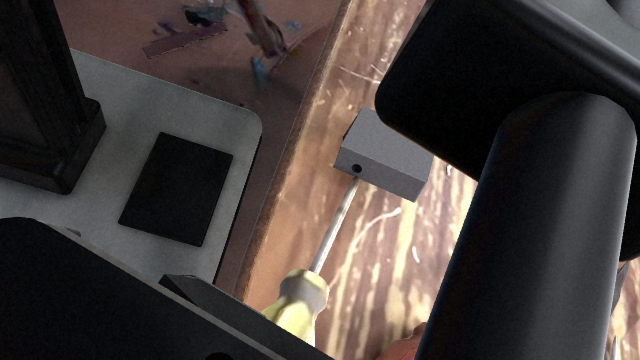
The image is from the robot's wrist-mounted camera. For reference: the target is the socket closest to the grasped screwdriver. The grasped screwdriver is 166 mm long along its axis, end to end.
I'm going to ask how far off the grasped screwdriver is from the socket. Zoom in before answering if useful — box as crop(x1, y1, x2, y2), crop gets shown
crop(320, 130, 420, 230)
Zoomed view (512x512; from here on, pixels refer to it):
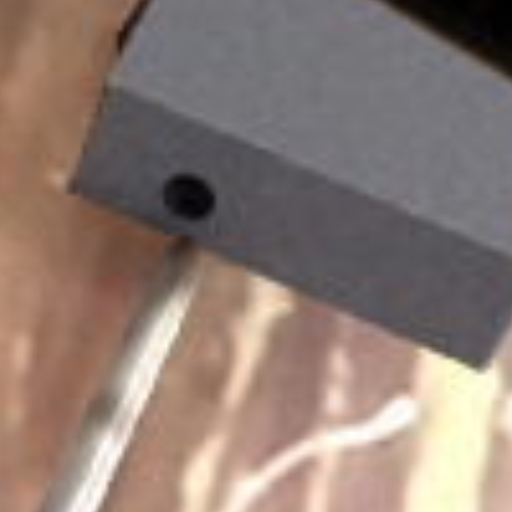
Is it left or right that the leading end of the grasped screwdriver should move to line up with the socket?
left
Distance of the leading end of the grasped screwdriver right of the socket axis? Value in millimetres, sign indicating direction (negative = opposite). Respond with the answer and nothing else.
2.2
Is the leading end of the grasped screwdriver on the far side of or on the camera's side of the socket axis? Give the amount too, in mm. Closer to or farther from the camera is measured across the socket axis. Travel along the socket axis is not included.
4.1 mm to the far side
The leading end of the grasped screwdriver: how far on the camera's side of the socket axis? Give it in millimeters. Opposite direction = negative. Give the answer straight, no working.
-4.1
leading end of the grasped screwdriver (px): (192, 239)
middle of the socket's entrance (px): (188, 197)
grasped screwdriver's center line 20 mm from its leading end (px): (133, 364)
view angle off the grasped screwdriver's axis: 41.6°
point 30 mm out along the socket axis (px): (96, 387)
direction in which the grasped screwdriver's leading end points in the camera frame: [0.35, -0.61, 0.72]
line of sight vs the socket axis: 40.0°
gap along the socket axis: 0.8 mm
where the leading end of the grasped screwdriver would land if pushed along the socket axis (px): (194, 234)
